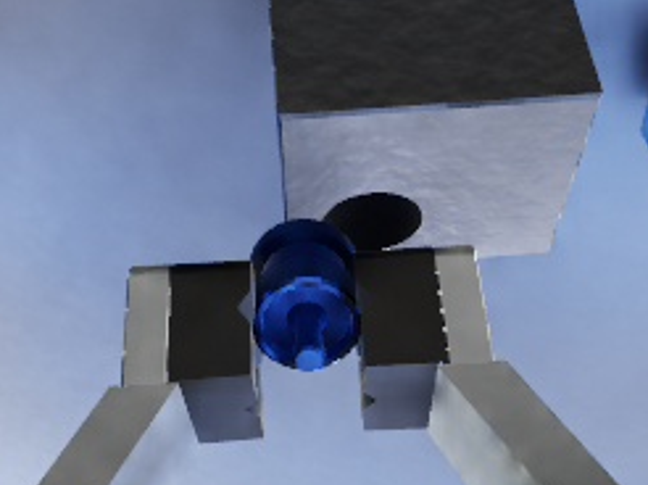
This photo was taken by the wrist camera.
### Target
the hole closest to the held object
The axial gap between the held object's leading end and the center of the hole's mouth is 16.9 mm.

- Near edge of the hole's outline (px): [369, 192]
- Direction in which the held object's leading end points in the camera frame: [-0.05, -0.51, 0.86]
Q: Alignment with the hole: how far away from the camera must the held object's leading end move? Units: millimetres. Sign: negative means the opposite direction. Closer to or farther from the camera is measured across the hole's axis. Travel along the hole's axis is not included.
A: 16.2
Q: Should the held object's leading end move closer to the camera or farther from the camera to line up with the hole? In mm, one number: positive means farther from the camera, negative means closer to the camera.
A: 16.2
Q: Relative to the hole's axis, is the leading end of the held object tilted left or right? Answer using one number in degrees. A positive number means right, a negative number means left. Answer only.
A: 0
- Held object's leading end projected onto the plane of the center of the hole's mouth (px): [294, 167]
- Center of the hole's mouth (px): [371, 223]
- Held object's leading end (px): [303, 265]
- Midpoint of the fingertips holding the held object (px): [304, 271]
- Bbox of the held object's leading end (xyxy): [249, 217, 357, 310]
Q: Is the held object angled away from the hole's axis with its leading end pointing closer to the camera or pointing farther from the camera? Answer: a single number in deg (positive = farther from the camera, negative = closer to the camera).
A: 28
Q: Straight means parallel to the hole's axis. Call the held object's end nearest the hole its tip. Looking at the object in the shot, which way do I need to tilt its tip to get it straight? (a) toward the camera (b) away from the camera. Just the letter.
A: a
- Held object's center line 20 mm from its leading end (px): [307, 347]
